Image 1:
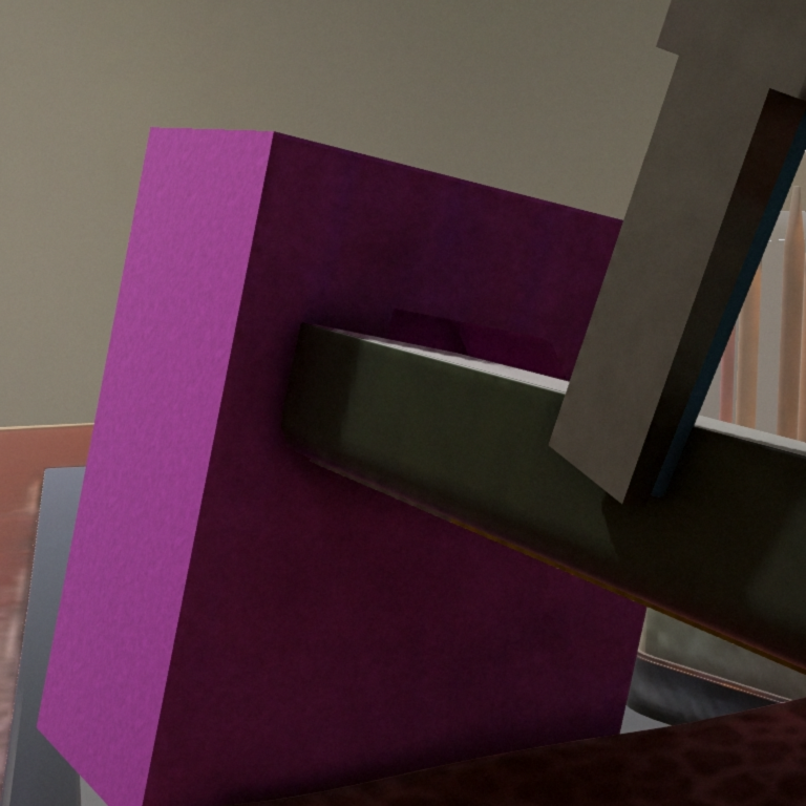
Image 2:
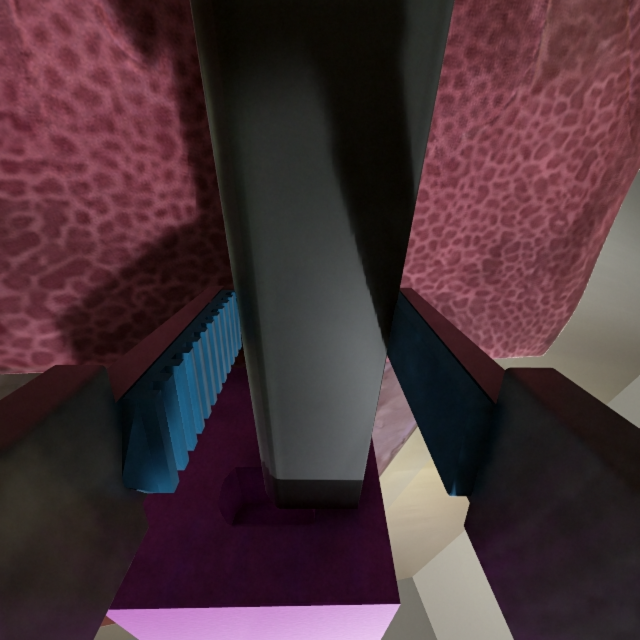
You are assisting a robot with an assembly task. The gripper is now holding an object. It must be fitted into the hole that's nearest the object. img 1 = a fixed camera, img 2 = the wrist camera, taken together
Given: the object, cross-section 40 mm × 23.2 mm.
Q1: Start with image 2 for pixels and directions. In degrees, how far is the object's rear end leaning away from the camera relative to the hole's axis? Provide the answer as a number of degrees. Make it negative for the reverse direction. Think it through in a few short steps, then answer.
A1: If it were straight, the object would be seen about 27° from end-on
It's seen about 28° from end-on
Its rear end leans 28 - 27 = 1° further from the camera, so its leading end points nearer to the camera
Answer: 1
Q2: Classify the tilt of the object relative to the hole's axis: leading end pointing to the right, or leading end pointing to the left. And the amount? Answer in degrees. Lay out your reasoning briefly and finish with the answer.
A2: Leading end at [311, 482]
50 mm back along its center line: [311, 410]
If it were straight, that would be at [311, 410]
The difference has a component of 0.5 px to the right
At about 2.78 px/mm, that's 0.5 / 2.78 = 0.2 mm
Its rear end leans asin(0.2 / 50) = 0° that way
Answer: 0 degrees
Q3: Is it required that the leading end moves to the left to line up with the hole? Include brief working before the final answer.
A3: Leading end at [311, 482], hole at [267, 493]
Gap along the axis ≈ 0.2 mm
Pushed straight in, it lands at [311, 482]
Its miss has a component of 44.1 px to the right
Scale that way ≈ 2.28 px/mm
Offset = 44.1 / 2.28 = 19.3 mm
Answer: Yes
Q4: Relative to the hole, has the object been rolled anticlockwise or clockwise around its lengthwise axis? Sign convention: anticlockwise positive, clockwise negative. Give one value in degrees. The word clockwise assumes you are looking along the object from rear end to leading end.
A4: -1
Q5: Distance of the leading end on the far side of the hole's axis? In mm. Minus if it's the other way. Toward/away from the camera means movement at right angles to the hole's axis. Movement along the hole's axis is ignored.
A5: 2.3
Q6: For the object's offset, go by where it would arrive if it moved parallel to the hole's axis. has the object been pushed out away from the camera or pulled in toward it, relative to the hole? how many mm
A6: pushed out away from the camera, 2.3 mm
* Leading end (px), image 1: [383, 403]
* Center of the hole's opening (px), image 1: [474, 392]
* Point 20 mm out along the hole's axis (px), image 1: [536, 409]
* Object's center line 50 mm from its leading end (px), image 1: [543, 456]
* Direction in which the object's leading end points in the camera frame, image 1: [-0.50, -0.16, 0.85]
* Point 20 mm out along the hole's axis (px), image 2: [263, 469]
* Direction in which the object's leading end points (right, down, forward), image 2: [-0.02, 0.81, 0.58]
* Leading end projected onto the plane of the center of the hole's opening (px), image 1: [383, 403]
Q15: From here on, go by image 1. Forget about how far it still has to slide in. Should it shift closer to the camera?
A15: No
